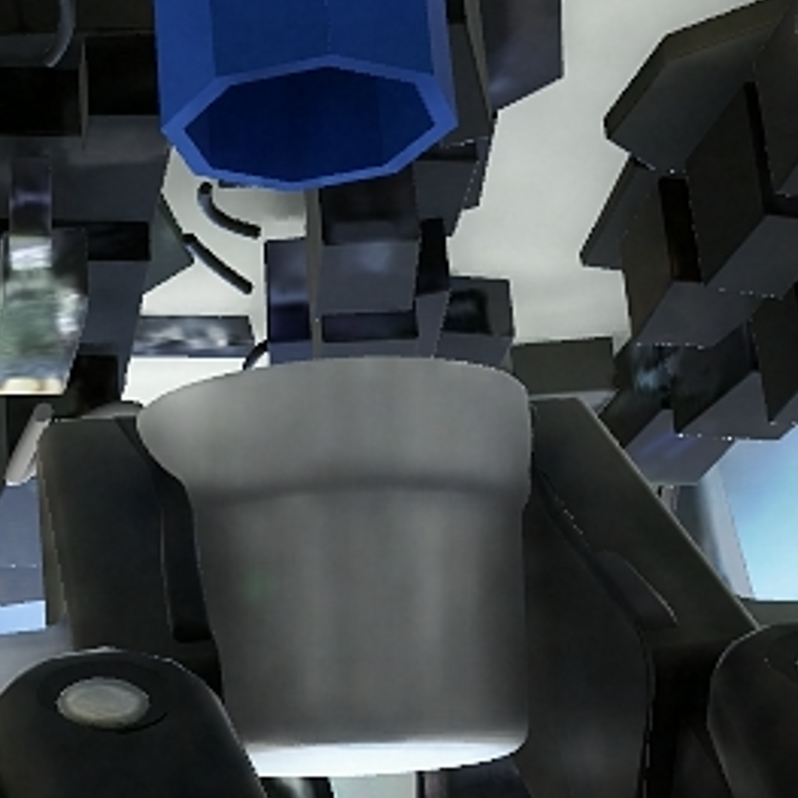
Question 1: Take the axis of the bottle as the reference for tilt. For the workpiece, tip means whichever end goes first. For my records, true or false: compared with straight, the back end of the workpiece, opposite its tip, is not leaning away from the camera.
False
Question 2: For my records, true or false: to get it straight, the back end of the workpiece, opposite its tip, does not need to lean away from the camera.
True
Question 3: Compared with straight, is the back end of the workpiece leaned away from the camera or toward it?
Away from the camera
